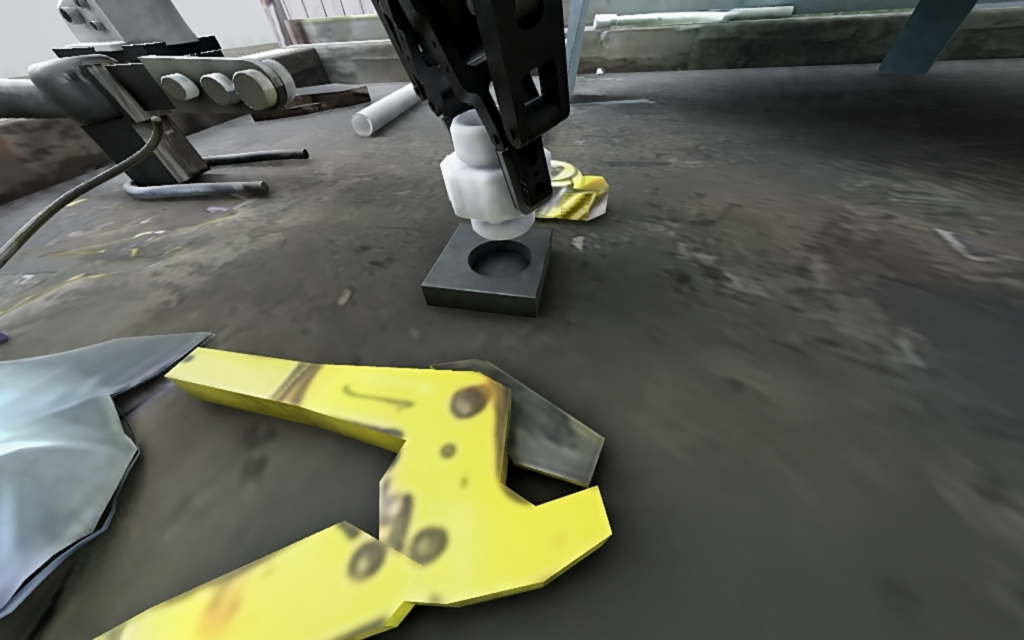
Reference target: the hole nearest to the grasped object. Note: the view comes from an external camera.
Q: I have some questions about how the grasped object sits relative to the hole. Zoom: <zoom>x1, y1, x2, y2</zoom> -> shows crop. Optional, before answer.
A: <zoom>360, 80, 610, 330</zoom>
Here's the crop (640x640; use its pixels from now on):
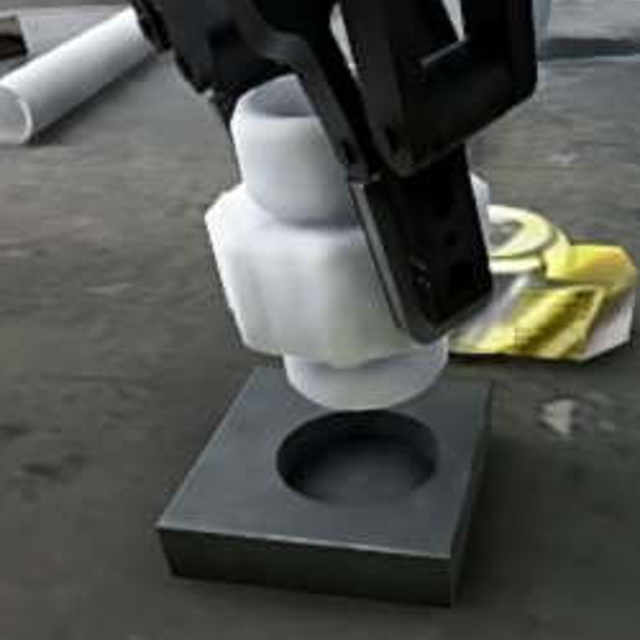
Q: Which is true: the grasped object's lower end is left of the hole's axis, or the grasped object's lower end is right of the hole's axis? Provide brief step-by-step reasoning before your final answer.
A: Bottom at (368, 368), hole at (358, 453)
Gap along the axis ≈ 17.0 mm
Pushed straight in, it lands at (372, 423)
Its miss has a component of 16.2 px right
Scale that way ≈ 3.61 px/mm
Offset = 16.2 / 3.61 = 4.5 mm
=> Right
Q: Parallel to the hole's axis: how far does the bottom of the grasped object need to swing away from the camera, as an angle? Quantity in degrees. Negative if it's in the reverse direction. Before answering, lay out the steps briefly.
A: If it were straight, the grasped object would be seen about 61° from end-on
It's seen about 60° from end-on
Its top leans 61 - 60 = 1° towards the camera, so its bottom points away from the camera
=> -1
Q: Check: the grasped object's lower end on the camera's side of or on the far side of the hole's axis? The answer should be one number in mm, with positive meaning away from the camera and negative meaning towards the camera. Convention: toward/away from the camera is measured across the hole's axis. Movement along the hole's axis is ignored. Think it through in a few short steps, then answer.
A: Bottom at (368, 368), hole at (358, 453)
Gap along the axis ≈ 17.0 mm
Pushed straight in, it lands at (372, 423)
Its miss has a component of 29.1 px away from the camera
Scale that way ≈ 2.03 px/mm
Offset = 29.1 / 2.03 = 14.3 mm
=> 14.3
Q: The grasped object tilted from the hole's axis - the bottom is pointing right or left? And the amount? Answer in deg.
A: 4° right
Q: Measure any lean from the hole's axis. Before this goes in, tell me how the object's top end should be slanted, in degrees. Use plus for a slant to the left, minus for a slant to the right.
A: -4°
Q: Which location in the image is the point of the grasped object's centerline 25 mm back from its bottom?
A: (355, 277)
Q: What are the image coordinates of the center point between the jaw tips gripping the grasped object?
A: (369, 261)
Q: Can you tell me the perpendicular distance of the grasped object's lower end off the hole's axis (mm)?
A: 15.0
